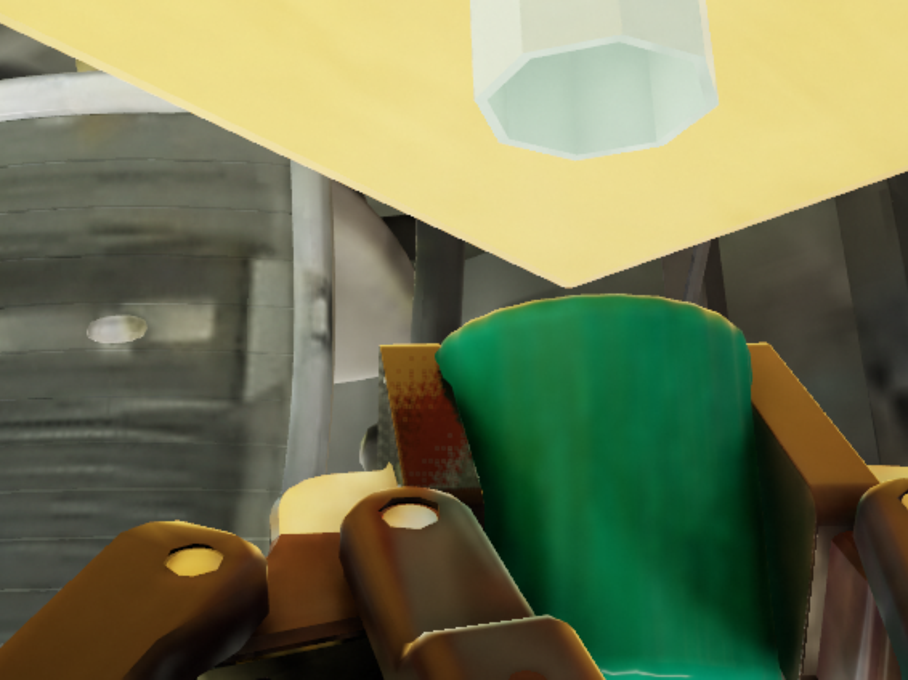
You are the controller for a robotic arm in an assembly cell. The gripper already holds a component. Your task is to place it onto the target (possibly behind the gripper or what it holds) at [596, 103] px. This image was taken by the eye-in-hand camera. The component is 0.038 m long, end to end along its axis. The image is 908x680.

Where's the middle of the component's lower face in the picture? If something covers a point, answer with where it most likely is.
[588, 347]
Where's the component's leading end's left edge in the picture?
[434, 356]
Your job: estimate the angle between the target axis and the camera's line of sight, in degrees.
60
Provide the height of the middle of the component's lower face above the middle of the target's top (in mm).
29.9
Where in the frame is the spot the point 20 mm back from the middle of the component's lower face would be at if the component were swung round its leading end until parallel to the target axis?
[602, 524]
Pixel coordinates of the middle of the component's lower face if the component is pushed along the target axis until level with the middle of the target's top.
[569, 115]
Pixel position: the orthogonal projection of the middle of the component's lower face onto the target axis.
[618, 337]
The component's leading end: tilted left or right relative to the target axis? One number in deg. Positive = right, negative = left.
1
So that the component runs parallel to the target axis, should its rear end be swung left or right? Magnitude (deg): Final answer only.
1° right
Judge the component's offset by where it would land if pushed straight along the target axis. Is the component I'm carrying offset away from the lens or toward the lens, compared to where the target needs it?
It's offset away from the lens.
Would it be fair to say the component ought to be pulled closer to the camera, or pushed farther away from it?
pulled
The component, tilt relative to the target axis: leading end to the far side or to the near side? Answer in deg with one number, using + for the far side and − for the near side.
-1
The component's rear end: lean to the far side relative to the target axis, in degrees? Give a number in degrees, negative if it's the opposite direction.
1
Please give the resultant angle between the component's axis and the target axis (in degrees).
1
